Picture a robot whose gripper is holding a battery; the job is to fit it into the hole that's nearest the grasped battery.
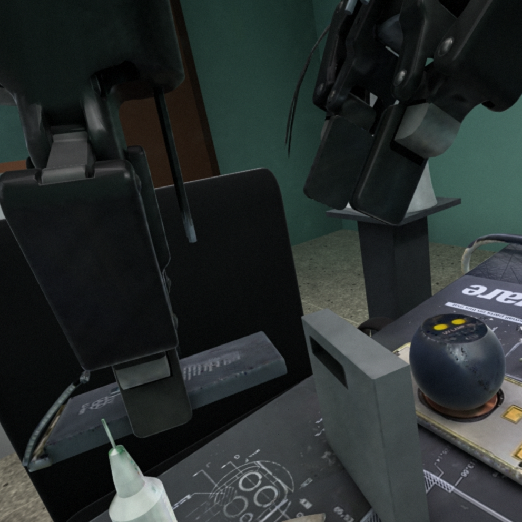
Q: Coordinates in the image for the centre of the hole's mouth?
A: [326, 359]

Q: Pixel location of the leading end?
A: [275, 349]

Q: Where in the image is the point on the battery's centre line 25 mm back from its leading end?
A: [225, 367]

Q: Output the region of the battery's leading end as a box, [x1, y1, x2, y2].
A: [263, 329, 289, 372]

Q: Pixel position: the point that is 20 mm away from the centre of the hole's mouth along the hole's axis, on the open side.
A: [292, 372]

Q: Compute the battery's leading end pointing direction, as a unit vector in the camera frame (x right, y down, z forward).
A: [0.90, -0.28, 0.35]

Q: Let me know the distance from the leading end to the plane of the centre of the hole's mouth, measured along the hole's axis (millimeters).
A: 26.9 mm

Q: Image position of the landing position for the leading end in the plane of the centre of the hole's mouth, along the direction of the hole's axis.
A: [324, 331]

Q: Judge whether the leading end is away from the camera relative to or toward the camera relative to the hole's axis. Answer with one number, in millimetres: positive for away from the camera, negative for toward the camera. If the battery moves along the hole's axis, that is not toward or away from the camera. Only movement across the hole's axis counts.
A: -13.3

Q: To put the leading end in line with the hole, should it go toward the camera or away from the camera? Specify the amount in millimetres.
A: away, 13.3 mm

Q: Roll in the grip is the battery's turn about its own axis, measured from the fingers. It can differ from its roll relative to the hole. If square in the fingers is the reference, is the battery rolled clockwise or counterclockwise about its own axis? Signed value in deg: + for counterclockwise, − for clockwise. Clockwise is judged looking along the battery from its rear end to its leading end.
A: +5
